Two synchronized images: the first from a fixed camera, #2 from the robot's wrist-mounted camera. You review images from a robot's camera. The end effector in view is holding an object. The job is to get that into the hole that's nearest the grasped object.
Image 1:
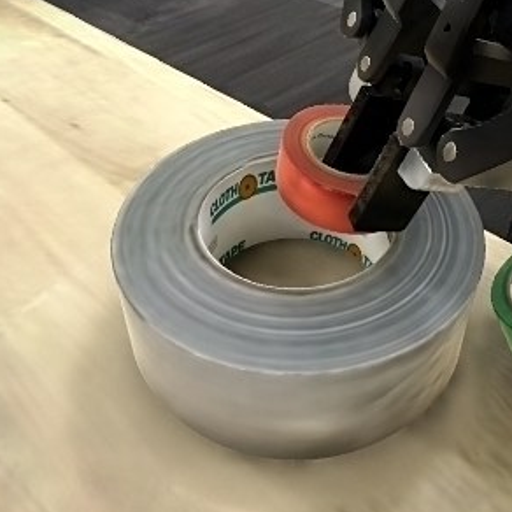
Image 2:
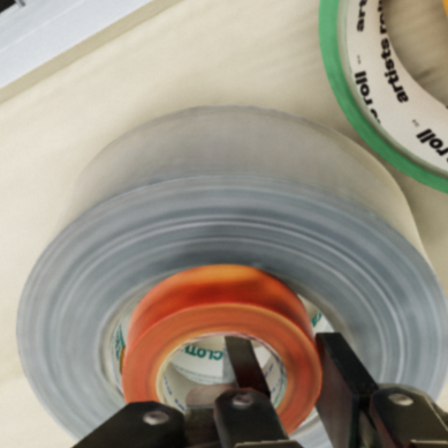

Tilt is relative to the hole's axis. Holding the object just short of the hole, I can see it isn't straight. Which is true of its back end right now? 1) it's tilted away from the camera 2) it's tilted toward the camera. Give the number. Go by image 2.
2
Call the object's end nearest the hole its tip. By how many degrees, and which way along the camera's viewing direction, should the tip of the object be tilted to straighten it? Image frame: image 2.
6° toward the camera
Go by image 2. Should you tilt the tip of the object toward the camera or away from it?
toward
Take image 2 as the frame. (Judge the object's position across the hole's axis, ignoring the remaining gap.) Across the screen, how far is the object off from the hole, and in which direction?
2.1 mm to the left
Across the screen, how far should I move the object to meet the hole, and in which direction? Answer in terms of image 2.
2.1 mm to the right
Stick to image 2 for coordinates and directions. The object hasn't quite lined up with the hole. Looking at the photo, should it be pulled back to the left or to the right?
It should be pulled back to the right.
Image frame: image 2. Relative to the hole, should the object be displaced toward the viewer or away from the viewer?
Away from the viewer
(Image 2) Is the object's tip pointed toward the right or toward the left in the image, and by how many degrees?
Toward the left, 6°
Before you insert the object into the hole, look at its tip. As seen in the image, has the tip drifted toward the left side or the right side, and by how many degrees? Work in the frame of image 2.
The left side, 6 degrees
